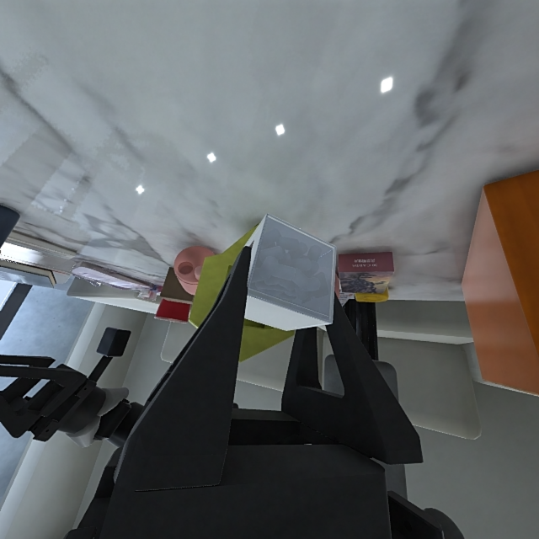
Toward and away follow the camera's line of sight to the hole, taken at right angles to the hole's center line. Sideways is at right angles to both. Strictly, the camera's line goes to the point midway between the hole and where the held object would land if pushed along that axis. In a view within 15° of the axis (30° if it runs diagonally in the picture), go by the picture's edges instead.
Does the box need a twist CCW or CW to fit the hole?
It needs a 6° twist CCW.

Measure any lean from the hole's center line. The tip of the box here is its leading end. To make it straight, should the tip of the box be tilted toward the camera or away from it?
The tip should be tilted 5° away from the camera.

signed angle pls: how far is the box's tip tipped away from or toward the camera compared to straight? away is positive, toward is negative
-5°

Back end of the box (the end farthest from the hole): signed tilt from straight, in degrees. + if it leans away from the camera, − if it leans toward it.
5°

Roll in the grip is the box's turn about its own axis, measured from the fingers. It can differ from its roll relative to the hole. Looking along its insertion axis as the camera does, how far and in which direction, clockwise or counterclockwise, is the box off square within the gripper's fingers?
It's 4° clockwise off square in the fingers.
